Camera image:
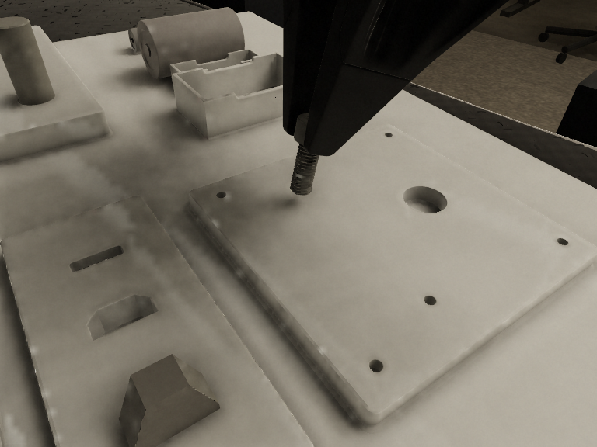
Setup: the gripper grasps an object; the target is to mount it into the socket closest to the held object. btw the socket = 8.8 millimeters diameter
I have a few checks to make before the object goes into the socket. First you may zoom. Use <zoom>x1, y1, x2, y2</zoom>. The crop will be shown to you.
<zoom>240, 140, 370, 270</zoom>
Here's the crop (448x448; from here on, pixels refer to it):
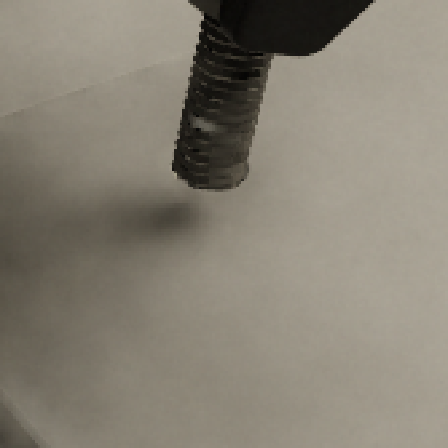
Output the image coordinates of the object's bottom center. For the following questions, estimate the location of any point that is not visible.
(207, 173)
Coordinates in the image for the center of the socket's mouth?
(210, 166)
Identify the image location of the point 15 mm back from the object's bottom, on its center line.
(234, 51)
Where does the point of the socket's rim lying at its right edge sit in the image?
(248, 168)
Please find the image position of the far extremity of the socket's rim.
(211, 144)
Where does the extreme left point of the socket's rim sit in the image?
(172, 165)
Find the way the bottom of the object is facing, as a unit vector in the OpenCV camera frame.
[-0.19, 0.82, 0.53]
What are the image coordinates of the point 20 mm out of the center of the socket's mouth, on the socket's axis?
(216, 18)
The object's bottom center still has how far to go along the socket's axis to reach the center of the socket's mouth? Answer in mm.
5 mm
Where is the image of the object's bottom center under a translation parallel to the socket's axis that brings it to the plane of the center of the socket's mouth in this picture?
(205, 212)
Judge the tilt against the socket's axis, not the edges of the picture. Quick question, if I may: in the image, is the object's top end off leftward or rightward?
It is off 9.0° rightward.
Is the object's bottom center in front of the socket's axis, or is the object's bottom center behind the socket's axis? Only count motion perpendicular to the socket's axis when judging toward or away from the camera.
In front
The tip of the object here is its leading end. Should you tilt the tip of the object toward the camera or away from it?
away
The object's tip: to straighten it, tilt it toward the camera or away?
Away, by 8.0°.
